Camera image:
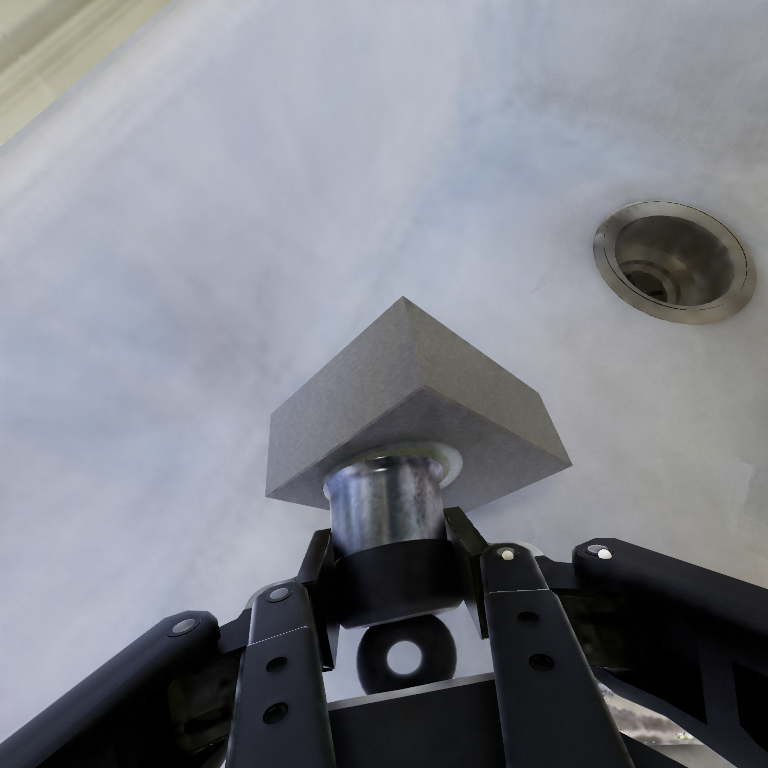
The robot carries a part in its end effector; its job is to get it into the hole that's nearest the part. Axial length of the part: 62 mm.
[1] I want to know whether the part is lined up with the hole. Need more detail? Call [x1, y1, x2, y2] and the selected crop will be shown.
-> [250, 350, 650, 750]
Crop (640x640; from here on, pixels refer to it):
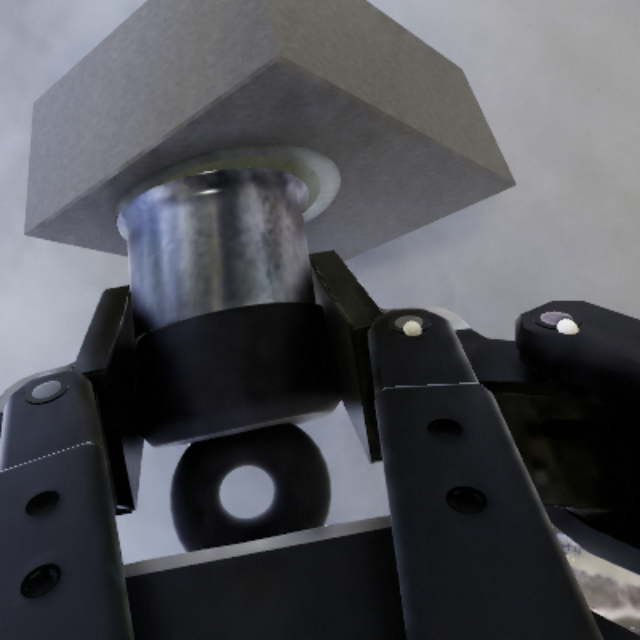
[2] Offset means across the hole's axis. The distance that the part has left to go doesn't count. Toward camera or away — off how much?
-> 5.7 mm toward the camera.
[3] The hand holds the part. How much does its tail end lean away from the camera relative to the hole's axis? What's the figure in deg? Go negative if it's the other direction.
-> 3
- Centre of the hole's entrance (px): (228, 204)
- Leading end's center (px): (213, 211)
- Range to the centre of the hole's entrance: 14.6 cm
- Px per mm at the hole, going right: 4.4
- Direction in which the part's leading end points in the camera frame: [-0.12, -0.81, 0.58]
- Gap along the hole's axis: 3.5 mm
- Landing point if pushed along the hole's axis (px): (211, 196)
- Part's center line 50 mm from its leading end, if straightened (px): (249, 488)
